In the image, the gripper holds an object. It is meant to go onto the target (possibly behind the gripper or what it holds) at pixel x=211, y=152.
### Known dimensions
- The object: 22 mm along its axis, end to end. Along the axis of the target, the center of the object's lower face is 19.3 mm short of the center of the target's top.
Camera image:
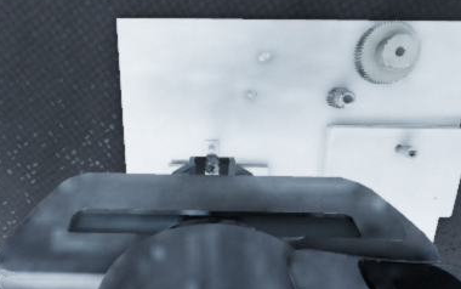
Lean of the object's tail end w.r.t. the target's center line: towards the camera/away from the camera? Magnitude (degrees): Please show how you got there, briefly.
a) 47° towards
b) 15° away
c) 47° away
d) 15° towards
If it were straight, the object would be seen about 21° from end-on
It's seen about 36° from end-on
Its tail end leans 36 - 21 = 15° away from the camera, so its leading end points towards the camera
Final answer: b
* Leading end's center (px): (212, 159)
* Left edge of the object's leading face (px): (204, 159)
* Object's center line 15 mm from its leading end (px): (212, 169)
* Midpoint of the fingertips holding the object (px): (212, 162)
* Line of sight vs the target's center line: 20°
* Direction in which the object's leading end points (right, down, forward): [0.02, -0.43, 0.90]
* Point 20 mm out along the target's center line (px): (211, 159)
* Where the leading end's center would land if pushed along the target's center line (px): (211, 152)
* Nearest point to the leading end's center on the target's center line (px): (211, 159)
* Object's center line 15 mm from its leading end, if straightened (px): (212, 165)
